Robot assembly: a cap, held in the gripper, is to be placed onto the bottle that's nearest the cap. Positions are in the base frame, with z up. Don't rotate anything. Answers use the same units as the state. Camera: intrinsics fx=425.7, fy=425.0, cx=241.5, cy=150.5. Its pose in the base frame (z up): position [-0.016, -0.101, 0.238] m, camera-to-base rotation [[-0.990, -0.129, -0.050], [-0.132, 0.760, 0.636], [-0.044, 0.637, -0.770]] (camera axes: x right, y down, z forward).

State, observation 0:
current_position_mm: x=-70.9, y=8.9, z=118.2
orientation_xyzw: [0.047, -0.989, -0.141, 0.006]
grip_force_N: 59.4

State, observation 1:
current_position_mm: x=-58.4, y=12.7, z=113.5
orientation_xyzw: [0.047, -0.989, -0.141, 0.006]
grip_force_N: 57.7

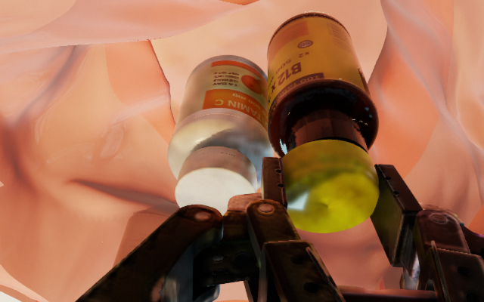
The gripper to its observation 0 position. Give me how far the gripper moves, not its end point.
x=-12.5, y=-3.8, z=4.7
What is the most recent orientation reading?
[0.047, -0.989, -0.141, 0.006]
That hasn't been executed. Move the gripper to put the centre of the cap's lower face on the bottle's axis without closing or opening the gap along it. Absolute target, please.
x=-60.8, y=11.0, z=113.5
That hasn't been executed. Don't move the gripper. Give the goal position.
x=-58.4, y=12.7, z=113.5
